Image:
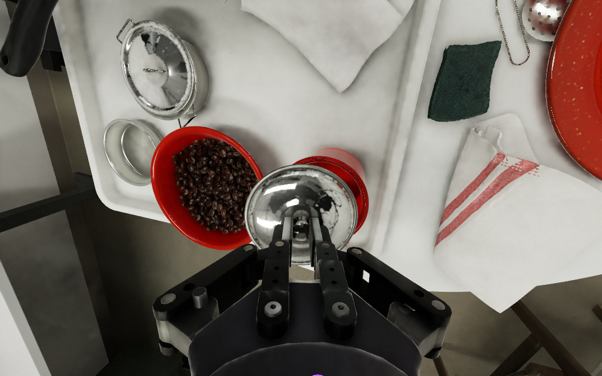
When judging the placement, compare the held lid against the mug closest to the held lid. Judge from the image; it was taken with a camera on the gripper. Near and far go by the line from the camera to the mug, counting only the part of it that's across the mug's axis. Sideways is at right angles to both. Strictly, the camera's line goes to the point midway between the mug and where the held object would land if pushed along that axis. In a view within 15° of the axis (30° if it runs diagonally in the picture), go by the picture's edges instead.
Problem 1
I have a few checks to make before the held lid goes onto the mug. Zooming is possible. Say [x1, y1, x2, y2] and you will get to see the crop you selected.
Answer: [230, 90, 430, 290]
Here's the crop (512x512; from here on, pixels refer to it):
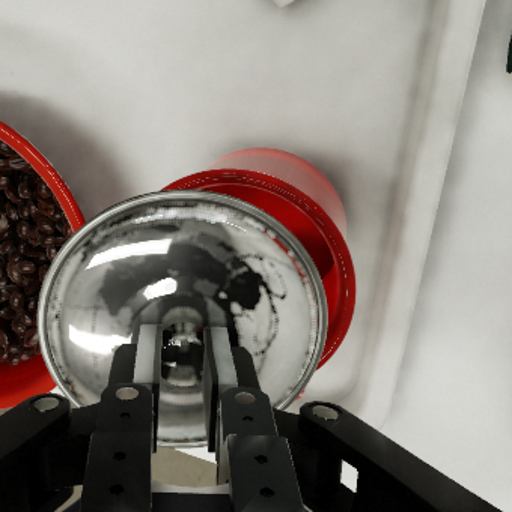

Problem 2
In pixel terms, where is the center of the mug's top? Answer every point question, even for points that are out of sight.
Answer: (229, 291)

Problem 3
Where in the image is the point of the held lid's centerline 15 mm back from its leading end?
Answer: (183, 349)

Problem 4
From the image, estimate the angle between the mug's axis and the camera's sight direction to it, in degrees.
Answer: 26.1

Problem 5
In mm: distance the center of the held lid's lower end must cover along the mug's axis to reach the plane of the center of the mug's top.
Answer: 34 mm

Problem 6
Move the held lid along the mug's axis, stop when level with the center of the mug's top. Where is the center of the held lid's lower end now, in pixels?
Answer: (206, 287)

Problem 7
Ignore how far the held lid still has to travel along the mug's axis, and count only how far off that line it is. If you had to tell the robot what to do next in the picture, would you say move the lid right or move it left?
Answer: I'd say move it right.

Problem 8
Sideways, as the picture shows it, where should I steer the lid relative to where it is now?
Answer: Further right

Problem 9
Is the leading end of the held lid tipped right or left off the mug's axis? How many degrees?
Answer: 14.7 deg left

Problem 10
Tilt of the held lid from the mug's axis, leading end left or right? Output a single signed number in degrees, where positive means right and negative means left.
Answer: -14.7
